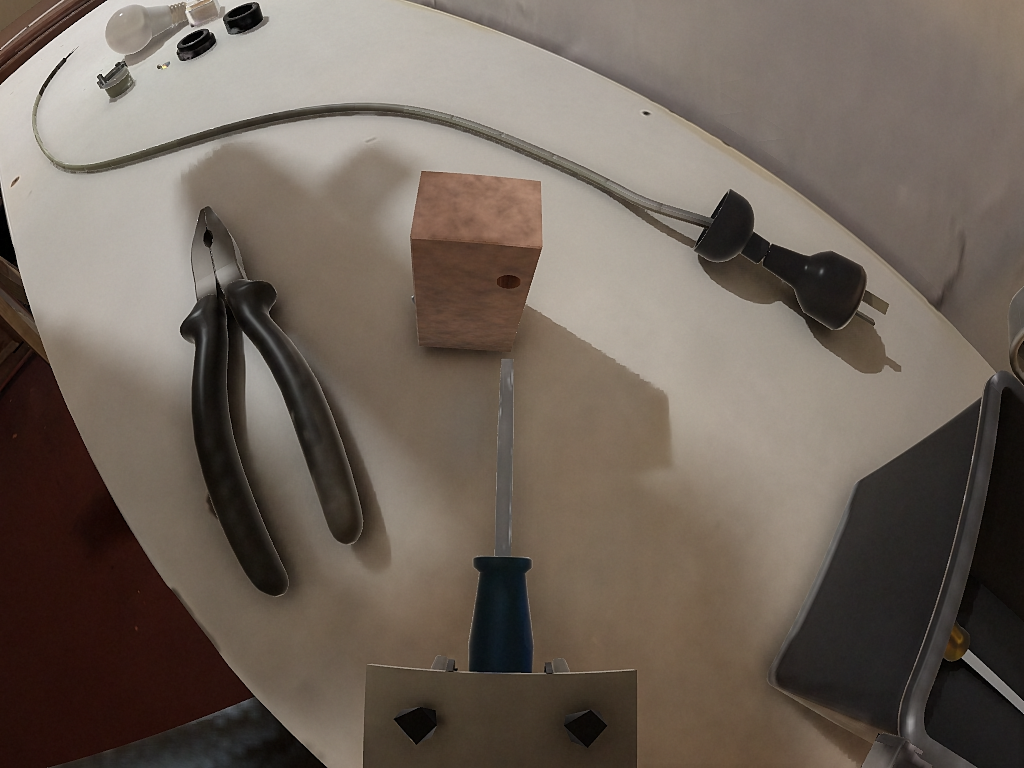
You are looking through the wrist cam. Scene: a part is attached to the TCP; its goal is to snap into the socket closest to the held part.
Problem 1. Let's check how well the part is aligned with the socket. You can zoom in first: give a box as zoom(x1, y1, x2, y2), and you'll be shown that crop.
zoom(400, 220, 660, 480)
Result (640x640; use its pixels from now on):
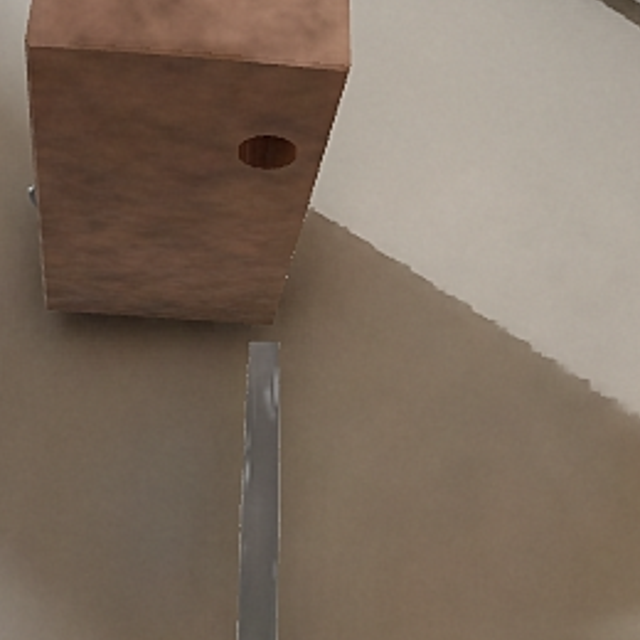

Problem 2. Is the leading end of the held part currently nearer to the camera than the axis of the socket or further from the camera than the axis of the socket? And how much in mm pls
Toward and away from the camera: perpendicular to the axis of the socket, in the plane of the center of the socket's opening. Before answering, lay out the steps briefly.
Leading end at [264, 342], socket at [267, 152]
Gap along the axis ≈ 27.5 mm
Pushed straight in, it lands at [268, 175]
Its miss has a component of 22.4 px further from the camera
Scale that way ≈ 3.73 px/mm
Offset = 22.4 / 3.73 = 6.0 mm
Answer: Further, 6.0 mm

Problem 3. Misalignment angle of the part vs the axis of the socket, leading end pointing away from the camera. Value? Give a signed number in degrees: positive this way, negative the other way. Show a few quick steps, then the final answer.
If it were straight, the part would be seen about 65° from end-on
It's seen about 66° from end-on
Its tail end leans 66 - 65 = 1° further from the camera, so its leading end points nearer to the camera
Answer: -1

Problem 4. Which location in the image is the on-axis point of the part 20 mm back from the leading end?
[261, 481]

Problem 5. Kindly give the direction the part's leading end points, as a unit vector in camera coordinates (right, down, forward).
[0.02, -0.93, 0.36]

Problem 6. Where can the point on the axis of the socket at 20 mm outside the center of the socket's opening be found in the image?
[264, 274]

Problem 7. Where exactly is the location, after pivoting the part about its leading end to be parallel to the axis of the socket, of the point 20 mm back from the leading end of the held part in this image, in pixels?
[261, 480]
